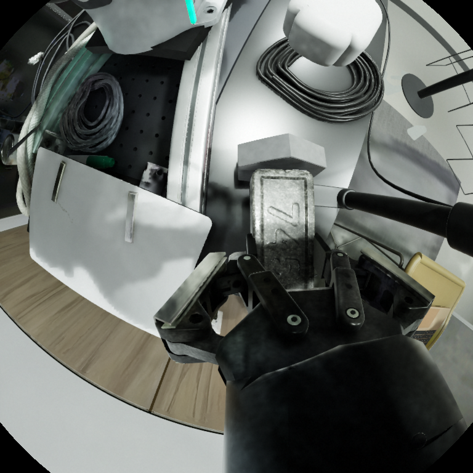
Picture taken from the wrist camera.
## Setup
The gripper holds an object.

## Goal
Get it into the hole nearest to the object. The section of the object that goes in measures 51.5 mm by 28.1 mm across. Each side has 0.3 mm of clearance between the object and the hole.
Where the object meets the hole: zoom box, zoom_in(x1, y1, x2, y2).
zoom_in(180, 140, 370, 330)
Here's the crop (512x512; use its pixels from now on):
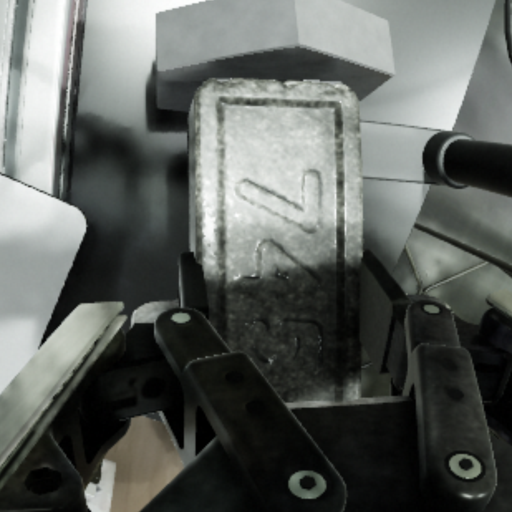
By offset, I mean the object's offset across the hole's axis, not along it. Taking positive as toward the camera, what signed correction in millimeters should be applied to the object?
-31.7 mm
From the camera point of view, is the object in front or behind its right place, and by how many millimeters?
In front, 31.7 mm
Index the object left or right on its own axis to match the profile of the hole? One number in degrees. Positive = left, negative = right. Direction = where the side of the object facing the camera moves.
0
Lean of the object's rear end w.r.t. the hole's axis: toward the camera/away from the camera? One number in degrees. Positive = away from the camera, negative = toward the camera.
0
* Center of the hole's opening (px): [268, 91]
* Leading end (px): [268, 88]
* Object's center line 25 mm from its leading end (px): [272, 165]
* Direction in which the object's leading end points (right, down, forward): [-0.02, -1.00, -0.02]
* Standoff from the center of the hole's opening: 8.3 mm
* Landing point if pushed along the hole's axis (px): [266, 63]
